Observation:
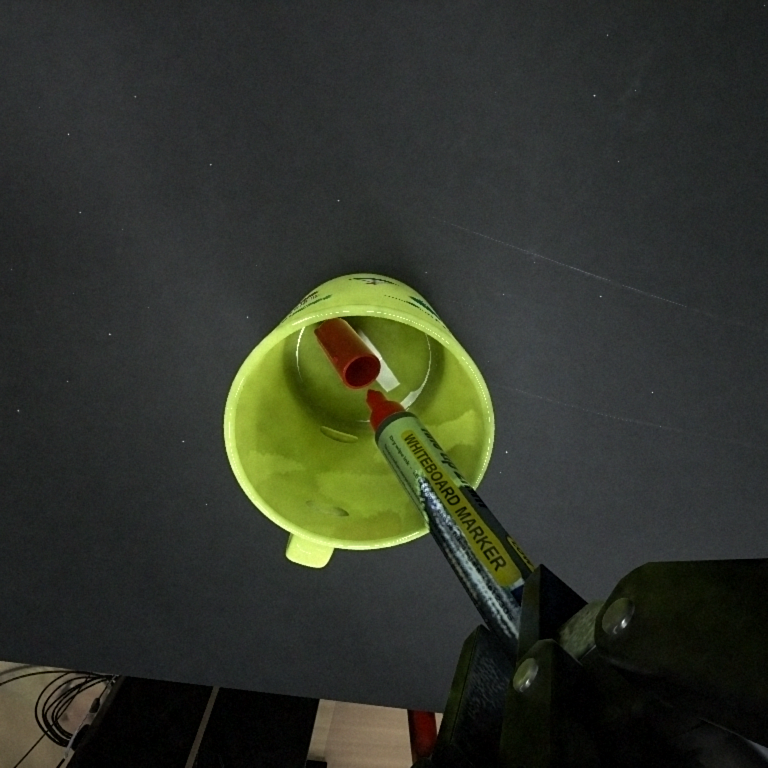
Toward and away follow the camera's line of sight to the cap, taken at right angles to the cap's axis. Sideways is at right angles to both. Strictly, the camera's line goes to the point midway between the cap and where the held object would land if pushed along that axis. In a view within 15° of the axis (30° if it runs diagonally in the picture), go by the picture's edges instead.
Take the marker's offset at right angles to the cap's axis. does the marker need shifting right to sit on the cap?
yes
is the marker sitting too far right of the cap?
no
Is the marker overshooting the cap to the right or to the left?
left
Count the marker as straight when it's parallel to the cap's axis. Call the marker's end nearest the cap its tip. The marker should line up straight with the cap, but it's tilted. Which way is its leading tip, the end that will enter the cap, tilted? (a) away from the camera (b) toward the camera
a
